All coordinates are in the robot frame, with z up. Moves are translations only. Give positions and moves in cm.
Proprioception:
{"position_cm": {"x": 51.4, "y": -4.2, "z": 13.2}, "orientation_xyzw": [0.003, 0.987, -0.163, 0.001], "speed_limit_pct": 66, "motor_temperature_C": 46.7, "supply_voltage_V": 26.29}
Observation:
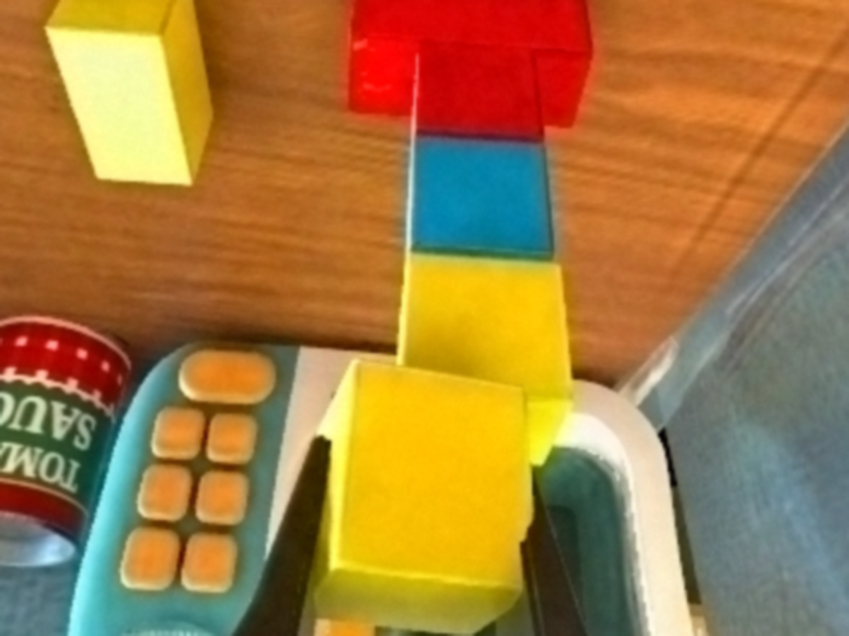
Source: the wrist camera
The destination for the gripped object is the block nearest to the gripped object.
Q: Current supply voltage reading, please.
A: 26.29 V

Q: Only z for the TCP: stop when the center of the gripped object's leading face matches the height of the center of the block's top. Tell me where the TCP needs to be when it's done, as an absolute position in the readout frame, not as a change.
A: {"x": 51.4, "y": -4.2, "z": 12.9}

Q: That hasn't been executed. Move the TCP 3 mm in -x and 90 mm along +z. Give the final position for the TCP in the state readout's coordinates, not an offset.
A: {"x": 51.1, "y": -4.2, "z": 22.2}
